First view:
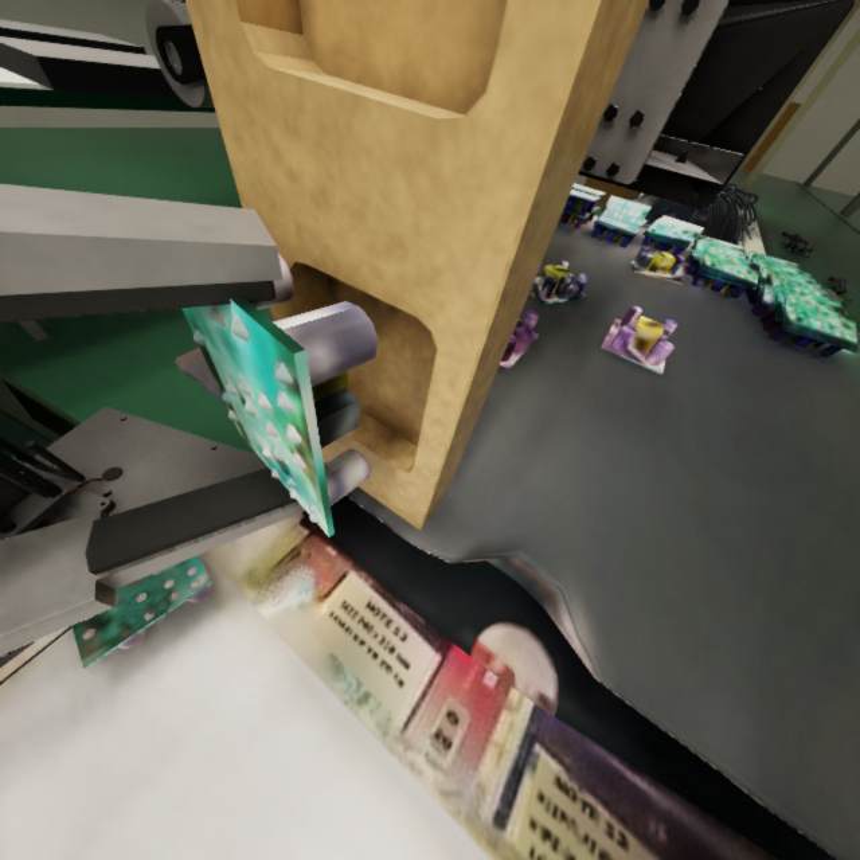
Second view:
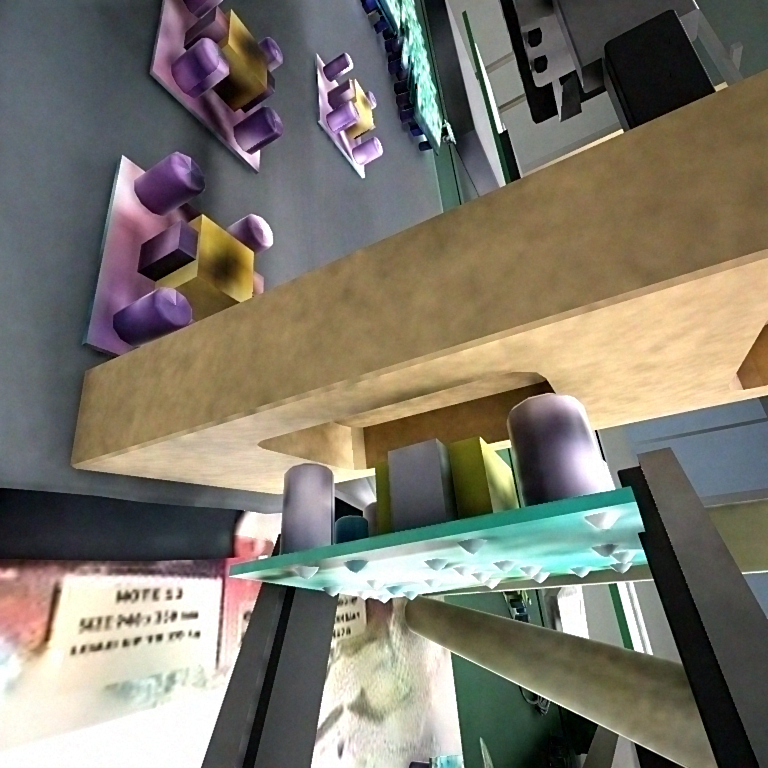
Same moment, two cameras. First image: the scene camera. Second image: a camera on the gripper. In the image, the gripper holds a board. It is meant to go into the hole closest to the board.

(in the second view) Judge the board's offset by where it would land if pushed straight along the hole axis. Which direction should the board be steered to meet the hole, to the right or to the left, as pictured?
It should be steered to the left.

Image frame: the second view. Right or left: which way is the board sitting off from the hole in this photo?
right

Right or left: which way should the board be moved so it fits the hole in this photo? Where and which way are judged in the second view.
left

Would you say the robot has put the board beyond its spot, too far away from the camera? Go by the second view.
No

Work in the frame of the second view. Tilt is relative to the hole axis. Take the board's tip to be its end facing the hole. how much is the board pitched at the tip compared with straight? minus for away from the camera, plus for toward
-10°

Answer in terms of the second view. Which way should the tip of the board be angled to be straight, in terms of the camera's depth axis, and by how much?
Toward the camera, 10°

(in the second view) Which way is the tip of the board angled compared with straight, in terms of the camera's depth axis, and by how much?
Away from the camera, 10°
